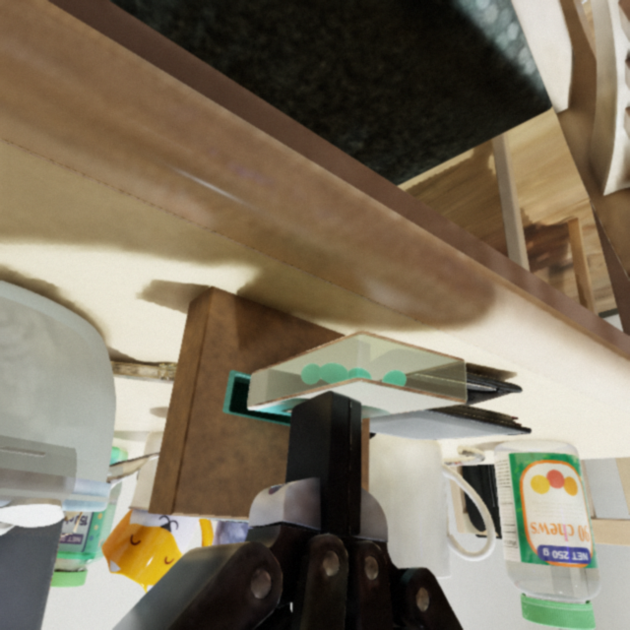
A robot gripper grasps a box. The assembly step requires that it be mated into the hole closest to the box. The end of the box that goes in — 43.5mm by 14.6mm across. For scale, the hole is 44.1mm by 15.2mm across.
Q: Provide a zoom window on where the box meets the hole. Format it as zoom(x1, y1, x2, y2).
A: zoom(200, 160, 560, 520)
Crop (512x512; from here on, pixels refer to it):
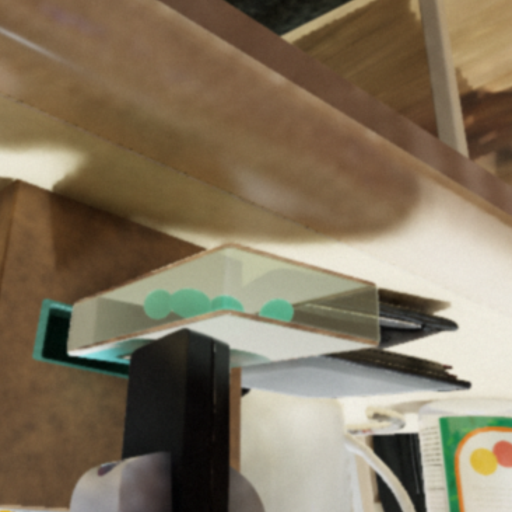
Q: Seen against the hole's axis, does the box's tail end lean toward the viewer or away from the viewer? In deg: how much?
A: 6 deg toward
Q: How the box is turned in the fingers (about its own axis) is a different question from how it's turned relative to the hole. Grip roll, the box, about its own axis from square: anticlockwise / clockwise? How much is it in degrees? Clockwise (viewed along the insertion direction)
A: 8 deg anticlockwise
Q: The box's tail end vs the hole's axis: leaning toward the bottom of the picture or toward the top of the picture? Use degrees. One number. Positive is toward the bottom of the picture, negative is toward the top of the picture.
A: 0
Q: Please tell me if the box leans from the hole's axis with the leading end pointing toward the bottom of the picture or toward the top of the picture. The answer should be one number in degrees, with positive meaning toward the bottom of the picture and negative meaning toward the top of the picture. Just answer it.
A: 0
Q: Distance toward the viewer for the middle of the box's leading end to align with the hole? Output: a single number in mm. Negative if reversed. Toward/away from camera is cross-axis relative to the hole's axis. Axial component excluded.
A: 4.6
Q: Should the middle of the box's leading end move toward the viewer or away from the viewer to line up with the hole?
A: toward
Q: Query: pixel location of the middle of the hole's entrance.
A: x=112, y=345
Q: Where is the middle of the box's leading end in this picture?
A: x=135, y=339
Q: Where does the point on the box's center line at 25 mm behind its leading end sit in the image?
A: x=184, y=326
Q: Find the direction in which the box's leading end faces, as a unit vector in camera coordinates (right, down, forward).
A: [-0.54, 0.28, 0.79]
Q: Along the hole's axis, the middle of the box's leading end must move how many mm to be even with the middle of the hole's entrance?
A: 5.4 mm
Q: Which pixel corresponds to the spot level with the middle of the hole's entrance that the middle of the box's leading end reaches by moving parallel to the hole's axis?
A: x=124, y=342
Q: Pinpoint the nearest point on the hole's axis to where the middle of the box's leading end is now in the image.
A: x=123, y=342
